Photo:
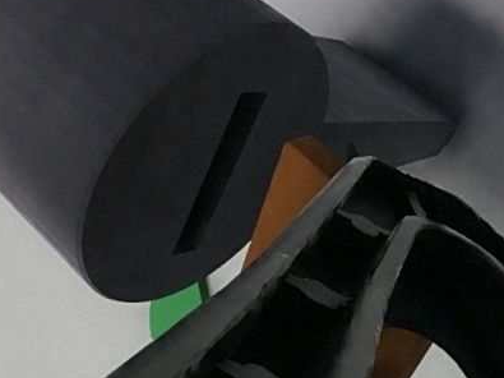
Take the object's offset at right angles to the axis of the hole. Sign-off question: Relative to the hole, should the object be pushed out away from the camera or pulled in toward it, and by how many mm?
Out away from the camera, 7 mm
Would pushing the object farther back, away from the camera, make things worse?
No
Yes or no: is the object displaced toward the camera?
Yes
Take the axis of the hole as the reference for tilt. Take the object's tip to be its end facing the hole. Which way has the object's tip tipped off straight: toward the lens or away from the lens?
Away from the lens, by 4°.
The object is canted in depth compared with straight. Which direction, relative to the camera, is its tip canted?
Away from the camera
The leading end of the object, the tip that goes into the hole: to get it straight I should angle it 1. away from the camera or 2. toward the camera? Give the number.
2
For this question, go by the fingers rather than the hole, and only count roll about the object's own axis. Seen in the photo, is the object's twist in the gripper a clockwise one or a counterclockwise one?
It's a counterclockwise twist.
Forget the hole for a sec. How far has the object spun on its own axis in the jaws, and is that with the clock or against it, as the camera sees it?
11 degrees against the clock
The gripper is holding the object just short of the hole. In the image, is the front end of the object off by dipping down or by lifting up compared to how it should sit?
up
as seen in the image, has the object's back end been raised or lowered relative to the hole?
it's been lowered.
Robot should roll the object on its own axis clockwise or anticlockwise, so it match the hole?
clockwise
